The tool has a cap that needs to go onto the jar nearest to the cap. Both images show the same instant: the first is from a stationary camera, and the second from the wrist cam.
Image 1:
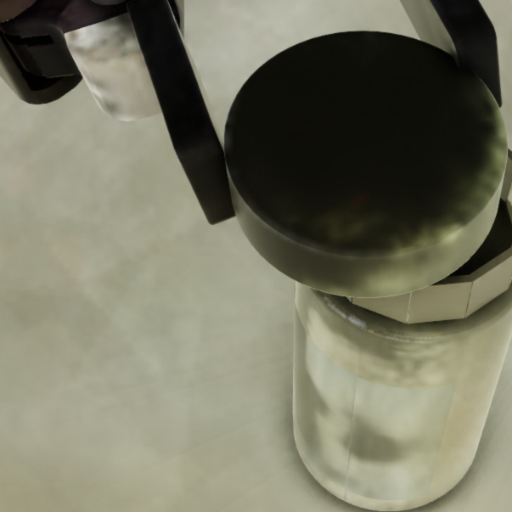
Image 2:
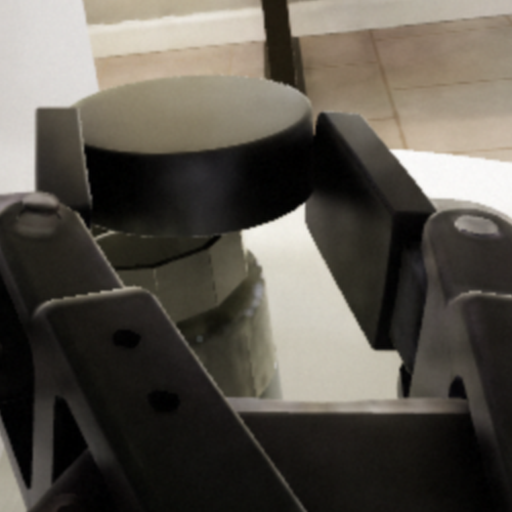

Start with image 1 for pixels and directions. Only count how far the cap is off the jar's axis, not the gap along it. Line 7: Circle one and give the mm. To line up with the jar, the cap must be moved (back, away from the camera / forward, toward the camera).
Back, away from the camera, 3.2 mm
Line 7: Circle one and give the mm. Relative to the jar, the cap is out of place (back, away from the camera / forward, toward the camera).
Forward, toward the camera, 3.2 mm
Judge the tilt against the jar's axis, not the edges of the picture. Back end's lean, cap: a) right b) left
b
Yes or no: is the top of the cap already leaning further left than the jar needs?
yes
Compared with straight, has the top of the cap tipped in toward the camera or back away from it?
It has tipped 5 degrees in toward the camera.
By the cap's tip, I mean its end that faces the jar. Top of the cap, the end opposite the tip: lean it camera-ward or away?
Away
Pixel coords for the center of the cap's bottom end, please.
[366, 184]
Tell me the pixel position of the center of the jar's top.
[423, 192]
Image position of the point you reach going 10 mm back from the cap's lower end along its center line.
[366, 149]
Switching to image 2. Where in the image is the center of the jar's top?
[134, 215]
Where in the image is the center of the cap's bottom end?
[187, 186]
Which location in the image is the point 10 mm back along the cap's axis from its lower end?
[182, 133]
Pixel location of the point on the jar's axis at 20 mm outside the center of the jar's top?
[116, 113]
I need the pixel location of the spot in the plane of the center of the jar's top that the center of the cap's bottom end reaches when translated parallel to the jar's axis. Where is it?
[191, 208]
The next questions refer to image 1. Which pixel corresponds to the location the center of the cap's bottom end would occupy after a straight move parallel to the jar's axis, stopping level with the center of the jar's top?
[364, 201]
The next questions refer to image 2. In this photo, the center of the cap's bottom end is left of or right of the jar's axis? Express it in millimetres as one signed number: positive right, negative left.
10.3
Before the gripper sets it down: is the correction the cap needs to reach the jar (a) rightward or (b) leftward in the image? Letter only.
b
